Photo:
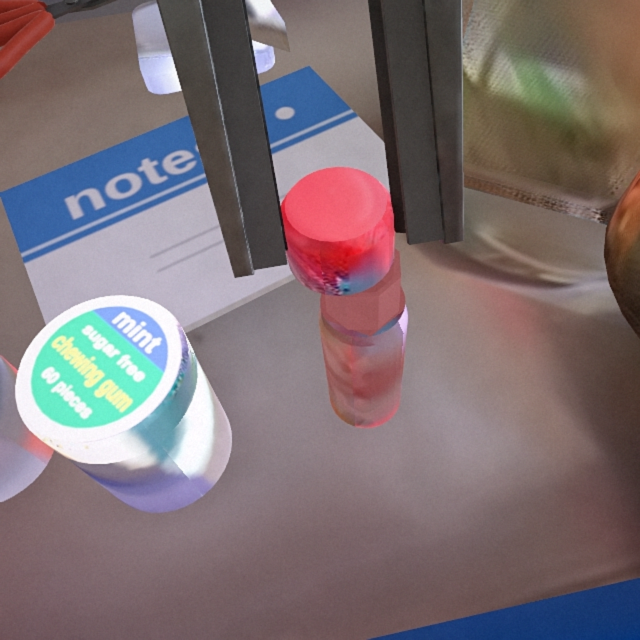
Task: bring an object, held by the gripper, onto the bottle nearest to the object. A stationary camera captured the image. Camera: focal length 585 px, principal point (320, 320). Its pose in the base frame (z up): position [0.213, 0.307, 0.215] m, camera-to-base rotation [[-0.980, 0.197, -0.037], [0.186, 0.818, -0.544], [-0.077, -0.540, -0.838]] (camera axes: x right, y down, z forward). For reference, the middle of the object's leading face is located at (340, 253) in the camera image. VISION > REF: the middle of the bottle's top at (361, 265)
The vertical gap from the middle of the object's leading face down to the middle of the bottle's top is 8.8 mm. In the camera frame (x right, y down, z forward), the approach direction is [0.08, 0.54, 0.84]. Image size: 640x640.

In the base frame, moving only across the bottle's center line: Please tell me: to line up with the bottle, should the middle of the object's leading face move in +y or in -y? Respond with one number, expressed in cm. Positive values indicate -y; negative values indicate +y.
0.14
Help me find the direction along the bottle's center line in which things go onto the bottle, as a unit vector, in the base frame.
[0.00, 0.00, -1.00]
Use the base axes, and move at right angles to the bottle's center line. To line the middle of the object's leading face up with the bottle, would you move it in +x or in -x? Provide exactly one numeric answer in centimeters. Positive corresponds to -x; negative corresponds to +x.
0.59
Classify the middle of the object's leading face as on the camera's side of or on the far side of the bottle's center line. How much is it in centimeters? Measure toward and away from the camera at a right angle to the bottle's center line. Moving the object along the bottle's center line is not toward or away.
Camera's side, 0.24 cm
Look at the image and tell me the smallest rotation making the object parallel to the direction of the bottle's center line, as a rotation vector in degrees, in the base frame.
[-1, -1, 0]
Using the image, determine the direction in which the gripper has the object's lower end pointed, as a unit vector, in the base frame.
[-0.02, 0.01, -1.00]
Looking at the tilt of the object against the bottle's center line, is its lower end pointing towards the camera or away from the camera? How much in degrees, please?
0 degrees
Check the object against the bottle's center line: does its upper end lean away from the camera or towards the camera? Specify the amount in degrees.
0 degrees
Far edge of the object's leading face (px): (339, 213)
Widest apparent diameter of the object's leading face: 107 px
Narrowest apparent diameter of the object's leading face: 82 px
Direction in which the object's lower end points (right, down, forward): [0.09, 0.54, 0.83]
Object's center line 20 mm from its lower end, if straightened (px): (336, 201)
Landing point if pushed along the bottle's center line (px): (342, 272)
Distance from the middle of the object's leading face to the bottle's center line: 0.61 cm
